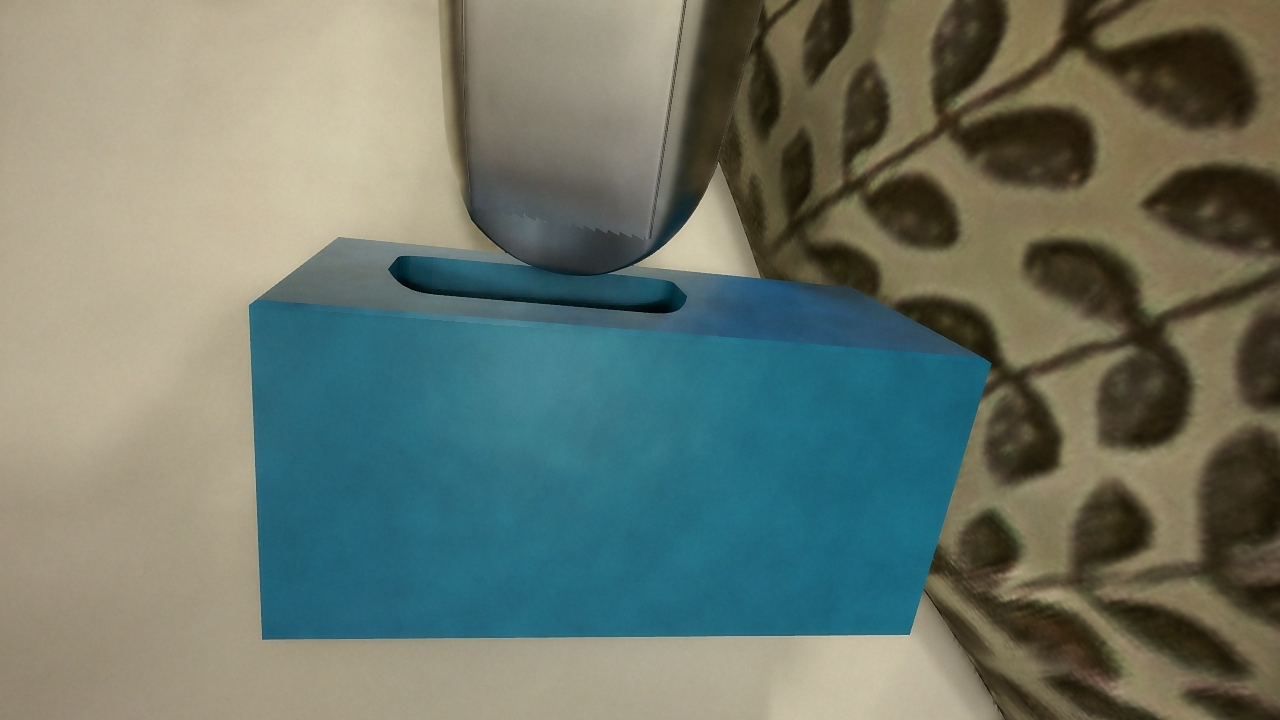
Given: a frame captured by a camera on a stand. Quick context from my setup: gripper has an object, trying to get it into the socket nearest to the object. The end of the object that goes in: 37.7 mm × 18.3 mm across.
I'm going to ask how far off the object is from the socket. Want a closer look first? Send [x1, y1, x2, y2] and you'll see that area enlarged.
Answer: [210, 0, 890, 680]
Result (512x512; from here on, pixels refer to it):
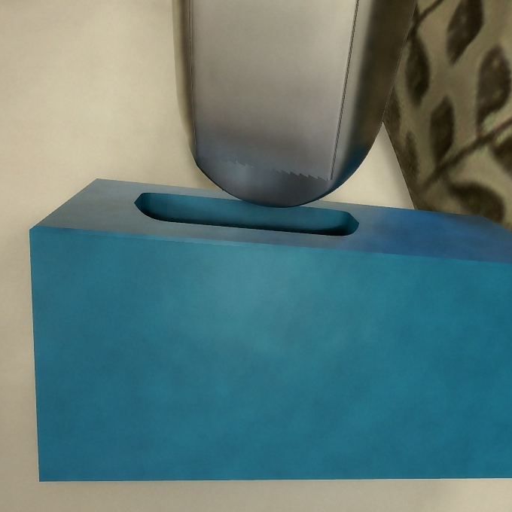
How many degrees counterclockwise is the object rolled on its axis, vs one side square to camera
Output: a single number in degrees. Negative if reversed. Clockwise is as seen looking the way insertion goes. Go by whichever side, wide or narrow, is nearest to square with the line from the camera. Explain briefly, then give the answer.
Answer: Across its leading end, its midline runs from (231, 193) to (308, 207)
Square to the camera, that would run from (229, 195) to (309, 204)
So it's rolled about 14° clockwise
So: -14
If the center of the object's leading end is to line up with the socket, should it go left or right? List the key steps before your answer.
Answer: Leading end at (269, 200), socket at (251, 213)
Gap along the axis ≈ 3.0 mm
Pushed straight in, it lands at (267, 216)
Its miss has a component of 16.8 px right
Scale that way ≈ 5.43 px/mm
Offset = 16.8 / 5.43 = 3.1 mm
So: left
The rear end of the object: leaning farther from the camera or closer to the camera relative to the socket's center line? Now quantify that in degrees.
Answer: closer, 6 degrees
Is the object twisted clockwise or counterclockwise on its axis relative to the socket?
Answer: clockwise
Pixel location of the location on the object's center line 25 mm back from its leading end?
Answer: (283, 55)
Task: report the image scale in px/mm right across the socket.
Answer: 5.4
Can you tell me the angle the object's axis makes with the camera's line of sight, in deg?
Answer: 73 degrees
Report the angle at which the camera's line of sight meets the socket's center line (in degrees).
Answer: 77 degrees
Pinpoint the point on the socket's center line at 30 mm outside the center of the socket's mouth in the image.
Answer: (267, 40)
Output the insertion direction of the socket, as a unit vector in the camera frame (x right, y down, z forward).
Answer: [-0.13, 0.94, 0.31]
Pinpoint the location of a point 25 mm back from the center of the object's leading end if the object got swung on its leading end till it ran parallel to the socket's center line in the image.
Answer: (284, 55)
